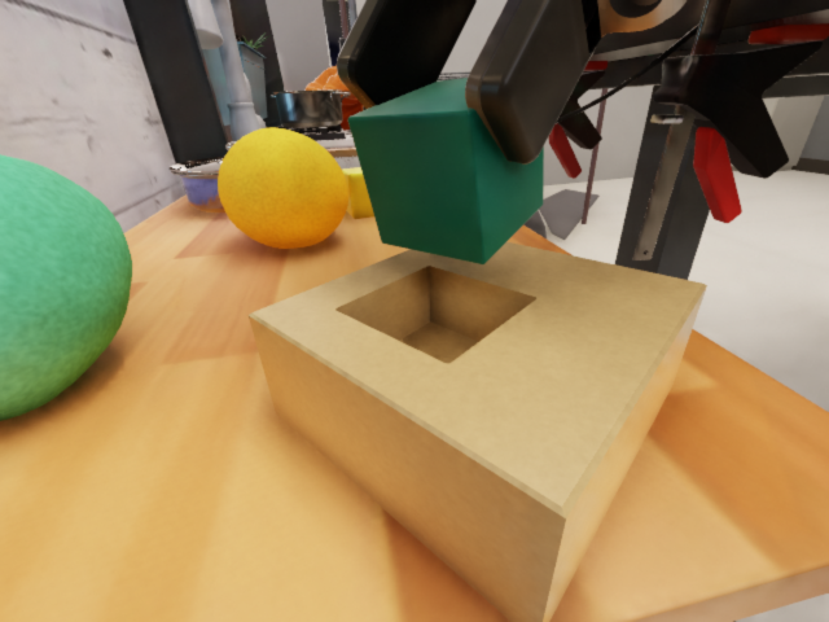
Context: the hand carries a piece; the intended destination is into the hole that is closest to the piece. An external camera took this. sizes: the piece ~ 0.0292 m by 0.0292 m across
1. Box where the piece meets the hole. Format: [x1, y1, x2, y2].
[140, 0, 620, 480]
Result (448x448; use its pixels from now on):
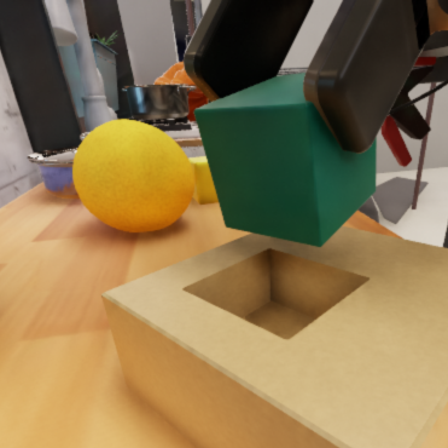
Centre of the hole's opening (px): (276, 283)
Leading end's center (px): (300, 210)
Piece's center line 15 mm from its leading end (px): (292, 153)
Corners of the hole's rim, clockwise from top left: (180, 289), (269, 248), (371, 278), (287, 340)
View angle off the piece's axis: 64°
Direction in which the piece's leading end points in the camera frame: [0.19, 0.78, 0.60]
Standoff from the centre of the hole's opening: 12 mm
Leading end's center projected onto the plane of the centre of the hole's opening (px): (299, 251)
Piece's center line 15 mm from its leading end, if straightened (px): (301, 149)
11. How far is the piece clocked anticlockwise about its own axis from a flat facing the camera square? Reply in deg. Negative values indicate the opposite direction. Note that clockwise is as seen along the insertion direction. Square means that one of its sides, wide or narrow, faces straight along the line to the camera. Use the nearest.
-36
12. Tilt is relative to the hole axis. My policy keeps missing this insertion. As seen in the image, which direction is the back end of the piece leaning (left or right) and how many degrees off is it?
Left, 8 degrees
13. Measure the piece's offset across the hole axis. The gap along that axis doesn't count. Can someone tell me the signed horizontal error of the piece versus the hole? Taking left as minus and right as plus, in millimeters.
+6 mm
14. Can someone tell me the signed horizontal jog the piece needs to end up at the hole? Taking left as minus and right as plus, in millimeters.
-6 mm
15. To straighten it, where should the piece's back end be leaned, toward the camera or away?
It should be leaned away from the camera.
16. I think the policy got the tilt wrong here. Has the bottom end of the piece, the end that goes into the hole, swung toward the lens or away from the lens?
away
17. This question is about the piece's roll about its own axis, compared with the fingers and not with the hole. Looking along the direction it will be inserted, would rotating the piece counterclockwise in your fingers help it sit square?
No
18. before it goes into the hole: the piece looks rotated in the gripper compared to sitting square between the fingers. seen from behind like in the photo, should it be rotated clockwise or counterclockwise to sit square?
clockwise
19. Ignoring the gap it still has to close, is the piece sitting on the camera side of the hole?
No
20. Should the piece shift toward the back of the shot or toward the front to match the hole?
Toward the front
